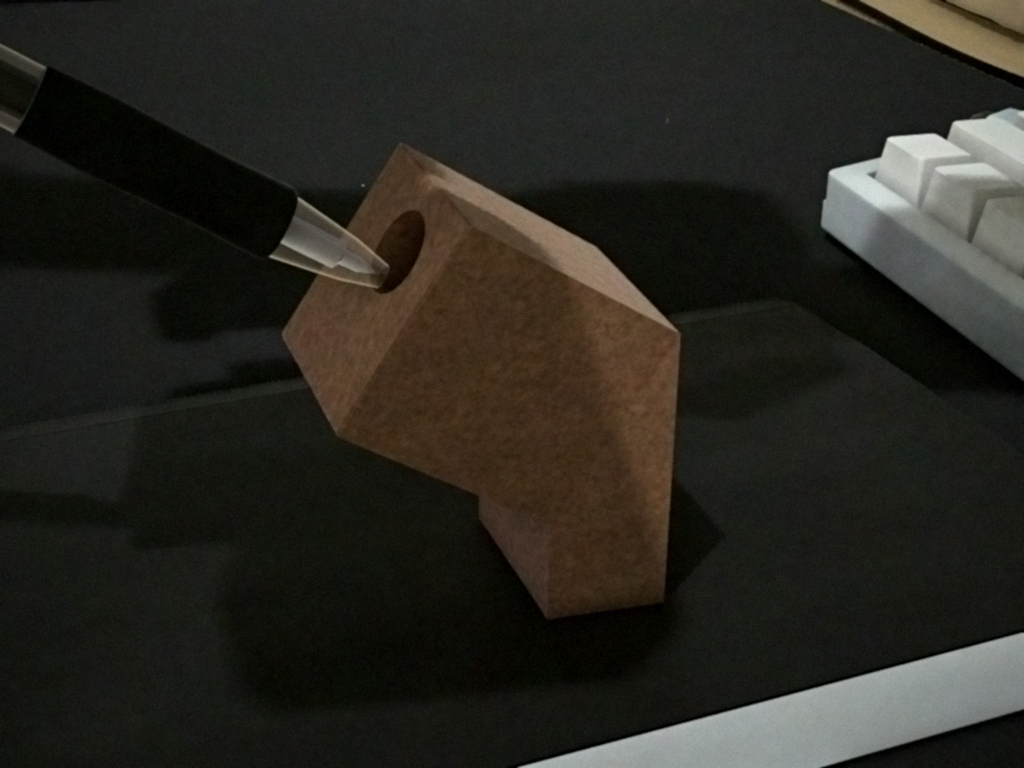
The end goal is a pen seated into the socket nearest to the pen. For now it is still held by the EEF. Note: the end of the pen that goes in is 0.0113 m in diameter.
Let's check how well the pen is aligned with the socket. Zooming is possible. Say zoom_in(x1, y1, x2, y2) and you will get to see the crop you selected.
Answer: zoom_in(160, 130, 470, 440)
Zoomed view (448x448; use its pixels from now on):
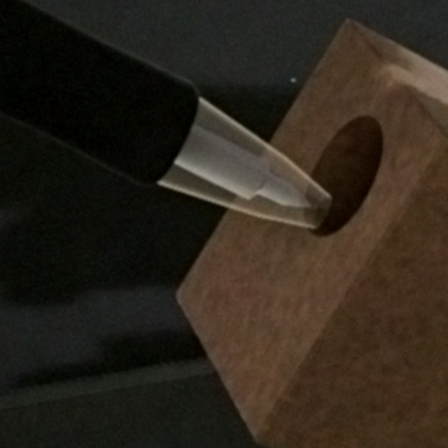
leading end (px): (322, 212)
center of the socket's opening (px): (343, 176)
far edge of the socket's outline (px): (316, 163)
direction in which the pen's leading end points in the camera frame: [0.83, 0.41, 0.38]
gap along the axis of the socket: 1 mm
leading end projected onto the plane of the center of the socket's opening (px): (333, 217)
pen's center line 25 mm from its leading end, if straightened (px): (111, 110)

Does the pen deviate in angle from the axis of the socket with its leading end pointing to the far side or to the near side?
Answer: near side

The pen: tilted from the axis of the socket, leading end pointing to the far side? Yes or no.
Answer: no

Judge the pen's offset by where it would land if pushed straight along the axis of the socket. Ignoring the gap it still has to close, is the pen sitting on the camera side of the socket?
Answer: Yes

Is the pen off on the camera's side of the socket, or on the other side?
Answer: the camera's side
